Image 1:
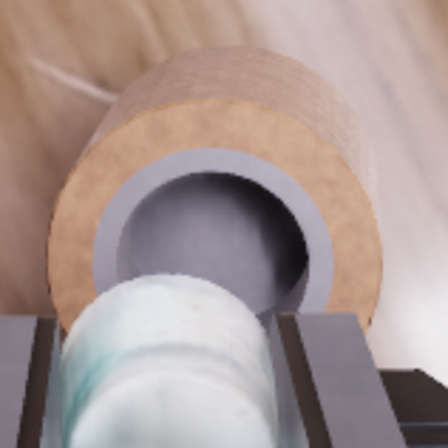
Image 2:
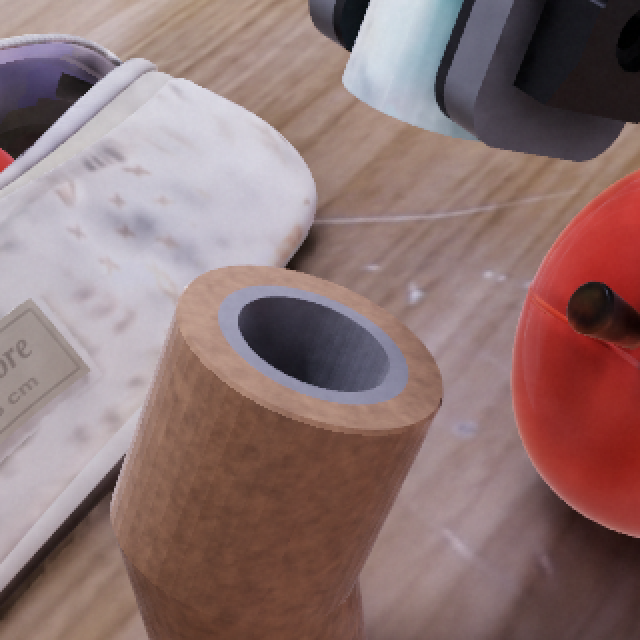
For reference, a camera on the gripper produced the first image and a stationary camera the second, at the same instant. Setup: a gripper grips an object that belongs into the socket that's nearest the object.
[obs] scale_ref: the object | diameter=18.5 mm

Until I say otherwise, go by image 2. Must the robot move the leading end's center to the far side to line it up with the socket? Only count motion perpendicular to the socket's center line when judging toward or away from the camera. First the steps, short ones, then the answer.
Image 2: leading end at [423, 106], socket at [315, 342]
Image 1: leading end at [166, 378], socket at [212, 265]
Let g be the gap along the axis, d the offset away from image 2's camera, and s the offset to the right in image 2
s ≈ 1.2 mm
In image 2 it looks 28.3 mm out along the axis: 0.87 g + 0.49 d = 28.3
In image 1 it looks -1.4 mm across the axis (right is positive): 0.88 d - 0.48 s = -1.4
Solving: g = 33.1 mm, d = -0.9 mm
Final answer: Yes

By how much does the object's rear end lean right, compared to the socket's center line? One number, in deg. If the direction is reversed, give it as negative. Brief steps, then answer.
Leading end at [423, 106]
10 mm back along its center line: [453, 16]
If it were straight, that would be at [458, 20]
The difference has a component of 6.6 px left
At about 9.54 px/mm, that's 6.6 / 9.54 = 0.7 mm
Its rear end leans asin(0.7 / 10) = 4° that way, so its leading end points right
Final answer: -4

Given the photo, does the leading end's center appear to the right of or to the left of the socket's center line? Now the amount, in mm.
Right, 1.2 mm

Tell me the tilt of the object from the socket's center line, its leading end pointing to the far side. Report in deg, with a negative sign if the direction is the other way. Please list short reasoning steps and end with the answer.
If it were straight, the object would be seen about 71° from end-on
It's seen about 77° from end-on
Its rear end leans 77 - 71 = 6° to the far side, so its leading end points to the near side
Final answer: -6
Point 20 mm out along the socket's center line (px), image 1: [196, 327]
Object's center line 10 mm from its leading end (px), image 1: [169, 422]
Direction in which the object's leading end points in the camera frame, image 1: [-0.03, -0.24, 0.97]
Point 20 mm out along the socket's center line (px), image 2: [372, 201]
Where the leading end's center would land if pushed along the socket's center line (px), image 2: [323, 349]
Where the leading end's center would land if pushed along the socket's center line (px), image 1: [197, 267]

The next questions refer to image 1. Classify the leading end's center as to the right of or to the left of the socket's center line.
Left

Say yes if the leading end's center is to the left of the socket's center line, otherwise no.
Yes
